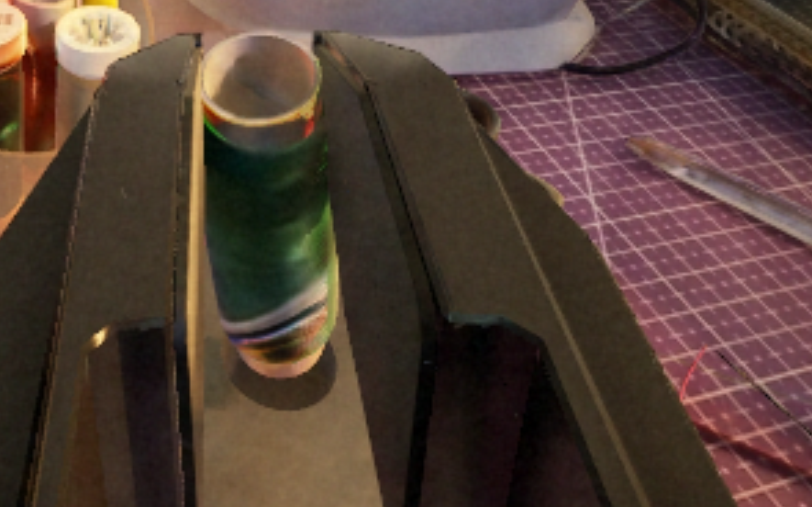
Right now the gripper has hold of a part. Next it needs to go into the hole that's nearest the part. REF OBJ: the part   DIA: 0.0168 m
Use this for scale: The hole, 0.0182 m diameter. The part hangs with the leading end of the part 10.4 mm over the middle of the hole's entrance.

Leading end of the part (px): [279, 333]
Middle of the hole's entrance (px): [279, 357]
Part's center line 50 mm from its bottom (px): [261, 111]
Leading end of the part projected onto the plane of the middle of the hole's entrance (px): [269, 379]

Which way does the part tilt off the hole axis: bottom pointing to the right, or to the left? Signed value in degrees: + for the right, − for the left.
8

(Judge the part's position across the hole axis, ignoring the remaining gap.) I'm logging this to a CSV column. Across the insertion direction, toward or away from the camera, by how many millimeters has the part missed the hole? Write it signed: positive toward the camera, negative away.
4.3

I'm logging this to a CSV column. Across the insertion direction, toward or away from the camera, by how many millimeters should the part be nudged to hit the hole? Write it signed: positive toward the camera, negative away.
-4.3

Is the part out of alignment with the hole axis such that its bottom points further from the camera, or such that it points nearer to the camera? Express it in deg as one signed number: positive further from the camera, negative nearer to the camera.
14

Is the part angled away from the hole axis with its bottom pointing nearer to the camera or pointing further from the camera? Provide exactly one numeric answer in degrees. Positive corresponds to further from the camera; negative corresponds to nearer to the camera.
14

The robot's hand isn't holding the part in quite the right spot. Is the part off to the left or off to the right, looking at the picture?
It's off to the left.

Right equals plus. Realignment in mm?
0.7 mm
